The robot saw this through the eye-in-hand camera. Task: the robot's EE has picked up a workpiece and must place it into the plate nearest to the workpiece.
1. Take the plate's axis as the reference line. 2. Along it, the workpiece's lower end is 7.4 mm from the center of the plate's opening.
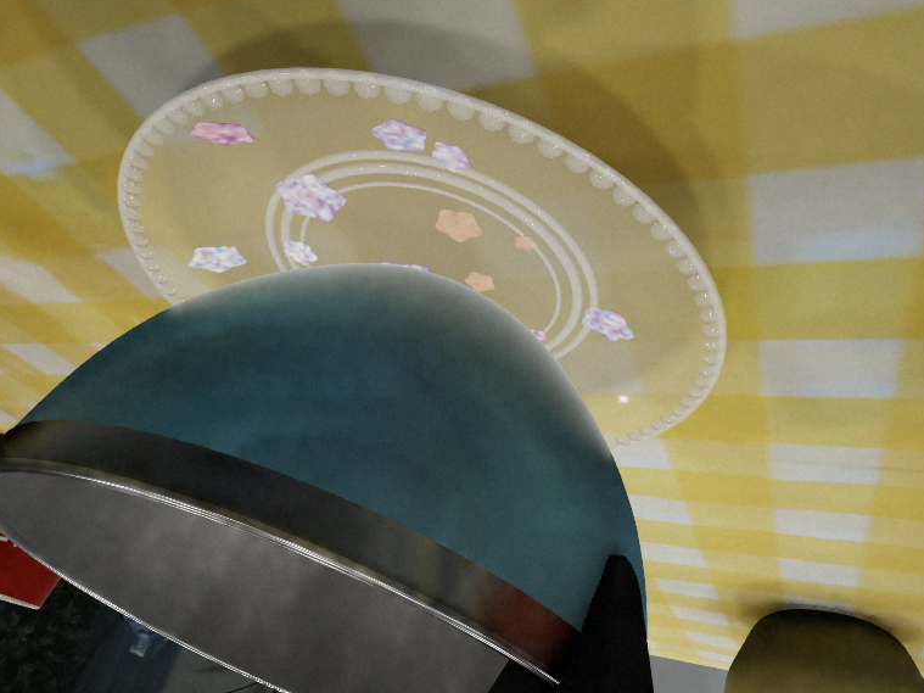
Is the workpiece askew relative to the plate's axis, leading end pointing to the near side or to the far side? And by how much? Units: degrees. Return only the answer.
6° to the far side

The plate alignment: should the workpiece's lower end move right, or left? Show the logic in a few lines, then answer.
Leading end at (427, 366), plate at (412, 329)
Gap along the axis ≈ 7.4 mm
Pushed straight in, it lands at (435, 341)
Its miss has a component of 25.6 px right
Scale that way ≈ 4.08 px/mm
Offset = 25.6 / 4.08 = 6.3 mm
=> left

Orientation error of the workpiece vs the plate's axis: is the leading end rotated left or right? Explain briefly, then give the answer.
Leading end at (427, 366)
50 mm back along its center line: (338, 559)
If it were straight, that would be at (360, 573)
The difference has a component of 25.4 px left
At about 4.98 px/mm, that's 25.4 / 4.98 = 5.1 mm
Its tail end leans asin(5.1 / 50) = 6° that way, so its leading end points right
=> right

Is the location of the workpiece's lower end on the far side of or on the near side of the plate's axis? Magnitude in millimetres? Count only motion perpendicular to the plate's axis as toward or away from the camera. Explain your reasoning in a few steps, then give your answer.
Leading end at (427, 366), plate at (412, 329)
Gap along the axis ≈ 7.4 mm
Pushed straight in, it lands at (435, 341)
Its miss has a component of 3.9 px to the far side
Scale that way ≈ 2.03 px/mm
Offset = 3.9 / 2.03 = 1.9 mm
=> 1.9 mm to the far side
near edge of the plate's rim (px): (474, 120)
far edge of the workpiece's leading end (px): (402, 429)
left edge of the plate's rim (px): (138, 238)
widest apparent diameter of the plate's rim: 595 px
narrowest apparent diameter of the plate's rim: 318 px
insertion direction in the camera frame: [0.24, -0.83, 0.51]
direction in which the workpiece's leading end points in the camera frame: [0.32, -0.74, 0.59]
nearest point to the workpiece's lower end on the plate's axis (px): (403, 355)
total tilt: 8°
